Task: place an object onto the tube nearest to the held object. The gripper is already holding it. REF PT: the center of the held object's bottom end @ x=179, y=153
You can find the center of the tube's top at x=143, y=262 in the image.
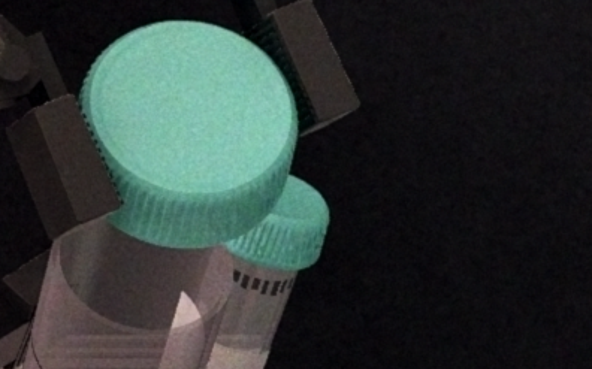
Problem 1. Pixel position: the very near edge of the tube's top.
x=124, y=332

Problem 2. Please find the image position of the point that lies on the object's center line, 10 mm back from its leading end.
x=187, y=119

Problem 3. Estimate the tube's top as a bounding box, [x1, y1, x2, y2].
[51, 191, 233, 335]

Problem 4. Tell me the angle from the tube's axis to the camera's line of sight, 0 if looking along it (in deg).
39.7°

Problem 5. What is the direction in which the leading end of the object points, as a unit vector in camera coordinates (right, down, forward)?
[-0.20, 0.52, 0.83]

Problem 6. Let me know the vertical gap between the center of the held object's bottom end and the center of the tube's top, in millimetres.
6.0 mm

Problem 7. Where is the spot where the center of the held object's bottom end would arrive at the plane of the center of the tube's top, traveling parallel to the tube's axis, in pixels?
x=172, y=178

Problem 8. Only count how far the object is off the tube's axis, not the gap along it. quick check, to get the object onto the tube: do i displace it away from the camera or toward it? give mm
toward the camera, 17.9 mm

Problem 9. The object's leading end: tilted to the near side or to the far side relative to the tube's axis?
far side

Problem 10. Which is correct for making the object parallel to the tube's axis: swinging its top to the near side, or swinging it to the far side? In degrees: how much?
far side, 8.9°

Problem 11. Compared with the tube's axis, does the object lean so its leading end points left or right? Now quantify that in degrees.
right, 0.8°

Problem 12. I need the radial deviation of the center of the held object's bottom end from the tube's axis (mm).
17.9 mm
